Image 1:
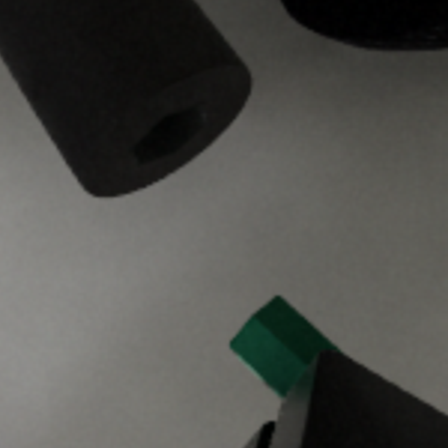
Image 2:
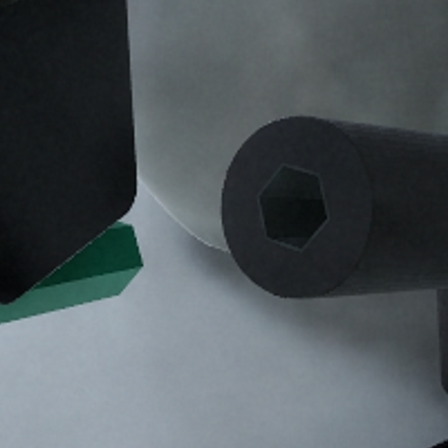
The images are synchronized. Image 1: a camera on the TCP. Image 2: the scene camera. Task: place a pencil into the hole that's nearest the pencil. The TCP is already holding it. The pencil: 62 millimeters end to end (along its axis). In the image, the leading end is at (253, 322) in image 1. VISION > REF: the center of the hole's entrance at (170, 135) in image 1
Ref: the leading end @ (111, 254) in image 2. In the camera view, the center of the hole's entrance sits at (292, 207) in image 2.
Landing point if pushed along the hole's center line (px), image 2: (222, 251)
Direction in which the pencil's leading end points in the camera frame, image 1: [-0.73, -0.63, 0.29]

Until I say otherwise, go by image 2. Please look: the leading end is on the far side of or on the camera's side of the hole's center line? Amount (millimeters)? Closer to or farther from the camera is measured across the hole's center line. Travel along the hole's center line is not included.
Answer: Far side, 9.4 mm

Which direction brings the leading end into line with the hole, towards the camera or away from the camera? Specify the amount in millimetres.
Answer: Towards, 9.4 mm
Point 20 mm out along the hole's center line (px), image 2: (169, 204)

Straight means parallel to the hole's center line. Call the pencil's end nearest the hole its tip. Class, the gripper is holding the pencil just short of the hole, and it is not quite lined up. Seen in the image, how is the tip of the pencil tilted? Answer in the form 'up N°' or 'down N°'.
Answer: up 5°
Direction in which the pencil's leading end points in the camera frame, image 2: [0.55, -0.06, 0.83]
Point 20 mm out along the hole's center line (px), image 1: (293, 303)
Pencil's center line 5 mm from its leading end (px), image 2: (82, 259)
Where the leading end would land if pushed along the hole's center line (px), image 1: (155, 185)
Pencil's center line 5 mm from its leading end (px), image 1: (288, 355)

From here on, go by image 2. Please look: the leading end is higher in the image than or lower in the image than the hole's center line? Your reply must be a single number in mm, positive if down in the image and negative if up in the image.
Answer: 4.9

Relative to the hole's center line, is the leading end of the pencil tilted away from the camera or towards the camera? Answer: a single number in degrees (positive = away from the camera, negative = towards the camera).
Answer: 10

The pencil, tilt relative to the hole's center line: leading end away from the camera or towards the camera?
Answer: Away

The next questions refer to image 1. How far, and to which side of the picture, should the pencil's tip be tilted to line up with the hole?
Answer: 11° to the right
